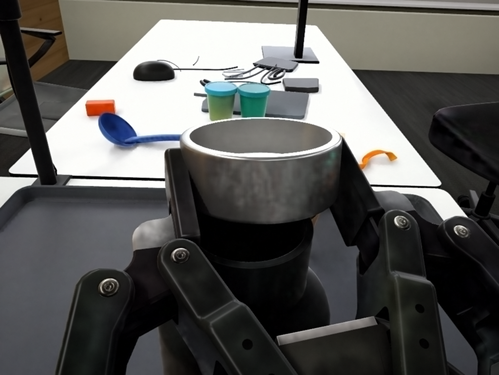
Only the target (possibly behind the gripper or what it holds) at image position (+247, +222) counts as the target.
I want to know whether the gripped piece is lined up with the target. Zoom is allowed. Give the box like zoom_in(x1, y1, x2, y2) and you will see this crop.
zoom_in(150, 50, 460, 360)
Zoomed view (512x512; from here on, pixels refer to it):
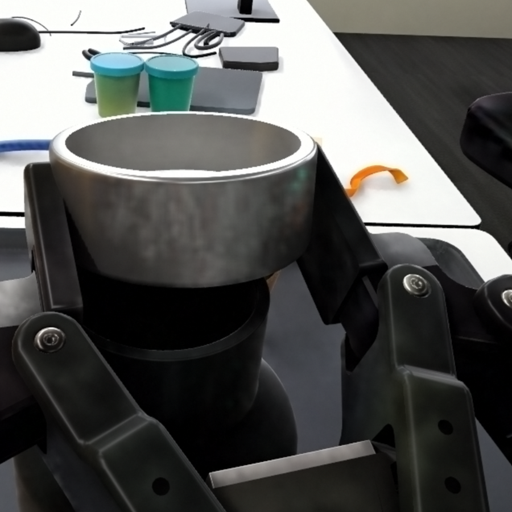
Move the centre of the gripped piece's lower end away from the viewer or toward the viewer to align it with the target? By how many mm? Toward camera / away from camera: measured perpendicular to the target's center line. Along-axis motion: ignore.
7.6 mm toward
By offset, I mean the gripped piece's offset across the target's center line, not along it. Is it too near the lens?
No
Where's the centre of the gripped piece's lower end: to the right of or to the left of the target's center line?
Right
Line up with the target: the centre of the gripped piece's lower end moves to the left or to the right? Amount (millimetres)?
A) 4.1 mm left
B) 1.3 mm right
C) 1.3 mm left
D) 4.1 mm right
A
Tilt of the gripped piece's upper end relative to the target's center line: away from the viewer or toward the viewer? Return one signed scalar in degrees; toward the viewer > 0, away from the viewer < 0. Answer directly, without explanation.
-9.7
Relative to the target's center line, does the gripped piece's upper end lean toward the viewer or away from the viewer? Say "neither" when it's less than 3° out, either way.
Away
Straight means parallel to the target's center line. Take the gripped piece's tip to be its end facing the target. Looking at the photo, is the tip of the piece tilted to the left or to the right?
To the right.
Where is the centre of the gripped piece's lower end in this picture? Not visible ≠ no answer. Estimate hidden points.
(182, 234)
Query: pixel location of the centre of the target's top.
(160, 284)
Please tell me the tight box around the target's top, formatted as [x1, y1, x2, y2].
[49, 227, 270, 360]
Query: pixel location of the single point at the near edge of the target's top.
(155, 360)
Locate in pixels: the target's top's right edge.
(270, 290)
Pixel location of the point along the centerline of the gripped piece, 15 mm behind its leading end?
(182, 169)
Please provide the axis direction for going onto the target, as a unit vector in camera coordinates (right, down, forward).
[-0.04, 0.85, 0.52]
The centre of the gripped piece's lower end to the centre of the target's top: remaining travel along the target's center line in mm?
8.7 mm
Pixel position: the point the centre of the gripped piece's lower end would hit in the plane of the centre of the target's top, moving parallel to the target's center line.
(180, 266)
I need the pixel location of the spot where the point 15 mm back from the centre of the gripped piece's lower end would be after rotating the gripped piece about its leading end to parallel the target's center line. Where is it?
(185, 174)
